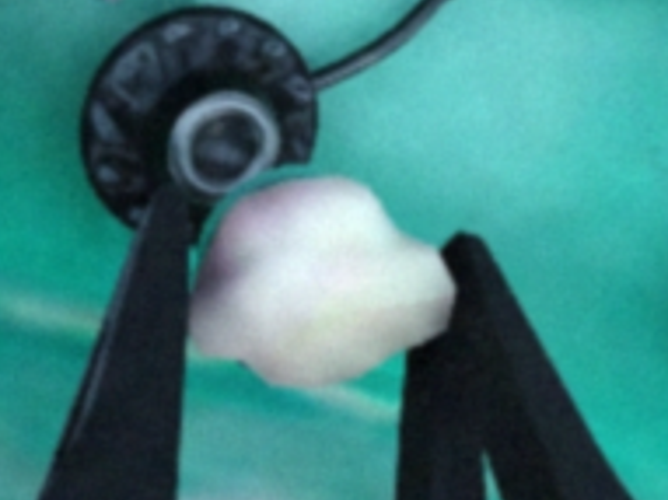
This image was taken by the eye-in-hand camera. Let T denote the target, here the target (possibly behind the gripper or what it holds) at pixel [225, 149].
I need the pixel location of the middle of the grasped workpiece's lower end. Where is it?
(294, 257)

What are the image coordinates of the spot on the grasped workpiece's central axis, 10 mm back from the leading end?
(308, 296)

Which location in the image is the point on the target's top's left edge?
(166, 156)

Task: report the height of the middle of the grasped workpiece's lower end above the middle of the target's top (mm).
33.6

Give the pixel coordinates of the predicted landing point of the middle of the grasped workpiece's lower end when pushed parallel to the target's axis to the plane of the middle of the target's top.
(217, 172)

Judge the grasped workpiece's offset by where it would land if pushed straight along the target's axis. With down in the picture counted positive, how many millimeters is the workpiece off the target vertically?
3.7 mm

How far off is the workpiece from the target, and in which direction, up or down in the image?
3.7 mm down

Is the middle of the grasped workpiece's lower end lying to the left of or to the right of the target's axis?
Left

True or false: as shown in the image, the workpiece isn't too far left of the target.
False

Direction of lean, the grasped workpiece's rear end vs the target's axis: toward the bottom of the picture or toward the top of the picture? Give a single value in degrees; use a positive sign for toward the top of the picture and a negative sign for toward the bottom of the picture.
-3

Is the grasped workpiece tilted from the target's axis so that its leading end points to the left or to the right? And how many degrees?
12° right

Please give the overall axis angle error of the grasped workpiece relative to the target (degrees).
12

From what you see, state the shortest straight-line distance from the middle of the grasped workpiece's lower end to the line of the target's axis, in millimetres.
3.9
